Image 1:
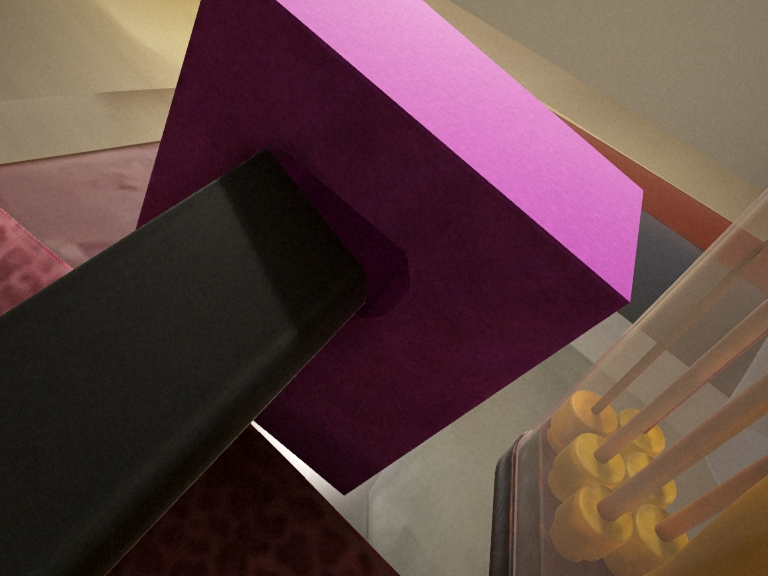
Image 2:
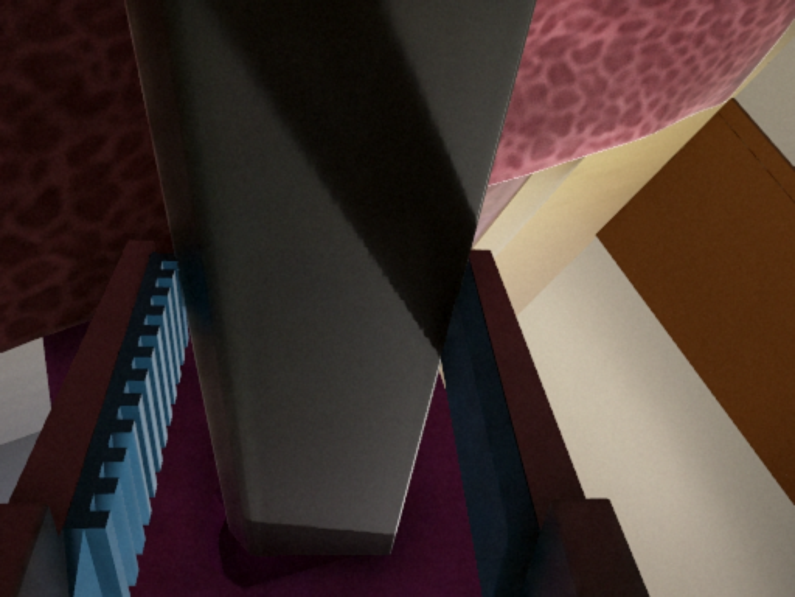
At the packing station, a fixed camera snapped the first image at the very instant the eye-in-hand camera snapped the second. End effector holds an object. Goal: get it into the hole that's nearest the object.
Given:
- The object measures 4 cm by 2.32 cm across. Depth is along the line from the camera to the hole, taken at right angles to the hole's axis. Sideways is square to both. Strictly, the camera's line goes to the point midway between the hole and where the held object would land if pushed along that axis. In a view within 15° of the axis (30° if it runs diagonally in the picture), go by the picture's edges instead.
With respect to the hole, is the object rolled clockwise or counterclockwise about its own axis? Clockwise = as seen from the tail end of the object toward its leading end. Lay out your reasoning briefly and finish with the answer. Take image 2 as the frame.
Across its leading end, its midline runs from x=229, y=511 to x=389, y=509
Matched to the hole, that would run from x=230, y=531 to x=385, y=490
So it's rolled about 15° clockwise
=> clockwise
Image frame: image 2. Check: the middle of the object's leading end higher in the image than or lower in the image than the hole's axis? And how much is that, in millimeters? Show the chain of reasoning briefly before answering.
Leading end at x=309, y=510, hole at x=288, y=522
Gap along the axis ≈ 3.9 mm
Pushed straight in, it lands at x=309, y=512
Its miss has a component of 10.0 px toward the top of the picture
Scale that way ≈ 4.04 px/mm
Offset = 10.0 / 4.04 = 2.5 mm
=> higher, 2.5 mm
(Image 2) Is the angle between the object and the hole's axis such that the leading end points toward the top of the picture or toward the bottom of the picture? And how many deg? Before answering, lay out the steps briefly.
Leading end at x=309, y=510
50 mm back along its center line: x=312, y=412
If it were straight, that would be at x=311, y=468
The difference has a component of 57.5 px toward the top of the picture
At about 5.03 px/mm, that's 57.5 / 5.03 = 11.4 mm
Its tail end leans asin(11.4 / 50) = 13° that way, so its leading end points toward the bottom of the picture
=> down, 13°
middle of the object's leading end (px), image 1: x=304, y=240
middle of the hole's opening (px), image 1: x=332, y=246
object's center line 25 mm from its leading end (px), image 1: x=224, y=306
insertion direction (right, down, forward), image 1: [0.41, -0.52, 0.75]
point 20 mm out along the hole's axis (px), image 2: x=286, y=509
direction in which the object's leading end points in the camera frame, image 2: [-0.10, 0.61, 0.79]
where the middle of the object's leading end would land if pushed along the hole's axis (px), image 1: x=312, y=232
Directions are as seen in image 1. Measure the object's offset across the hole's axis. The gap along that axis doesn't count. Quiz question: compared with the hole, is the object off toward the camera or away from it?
Away from it
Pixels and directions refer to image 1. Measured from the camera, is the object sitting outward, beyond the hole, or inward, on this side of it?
Outward
